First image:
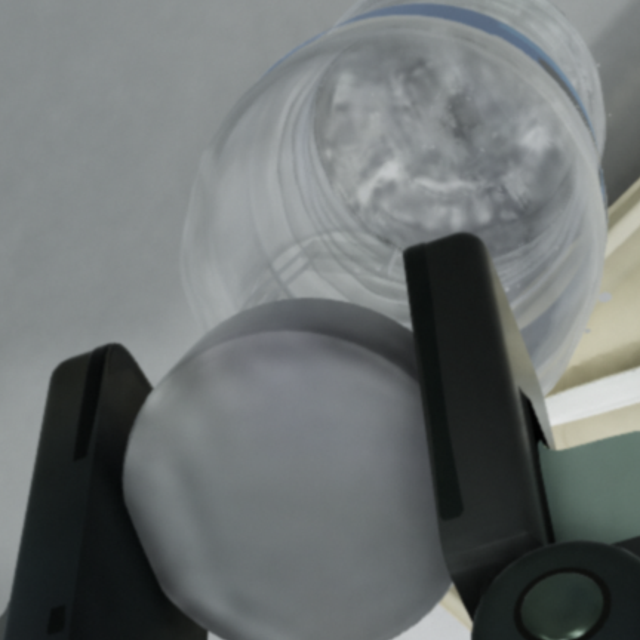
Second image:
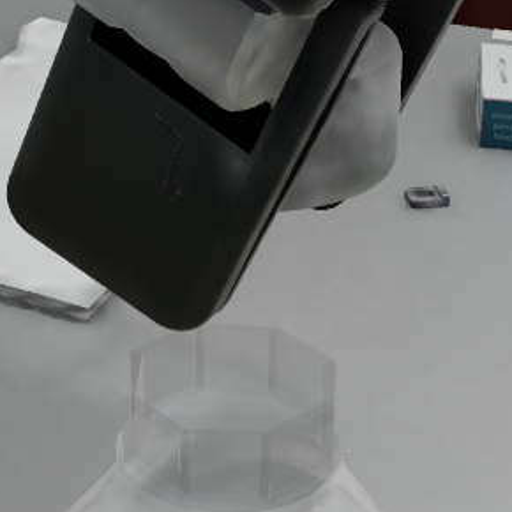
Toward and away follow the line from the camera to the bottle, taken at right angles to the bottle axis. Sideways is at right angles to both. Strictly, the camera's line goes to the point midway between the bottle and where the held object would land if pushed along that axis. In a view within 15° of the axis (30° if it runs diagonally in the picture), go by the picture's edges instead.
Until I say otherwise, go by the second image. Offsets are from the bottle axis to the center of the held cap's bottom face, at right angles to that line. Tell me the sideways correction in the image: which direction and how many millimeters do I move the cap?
Left, 2 mm

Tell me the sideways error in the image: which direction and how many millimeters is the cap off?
Right, 2 mm

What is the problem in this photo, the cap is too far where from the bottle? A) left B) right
B

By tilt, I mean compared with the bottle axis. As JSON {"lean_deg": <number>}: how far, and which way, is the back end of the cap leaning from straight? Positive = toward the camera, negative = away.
{"lean_deg": -3}

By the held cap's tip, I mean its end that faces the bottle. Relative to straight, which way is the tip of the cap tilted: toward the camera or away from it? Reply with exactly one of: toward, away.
toward

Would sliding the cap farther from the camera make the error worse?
Yes

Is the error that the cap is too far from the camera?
Yes

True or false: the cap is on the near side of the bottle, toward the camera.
False
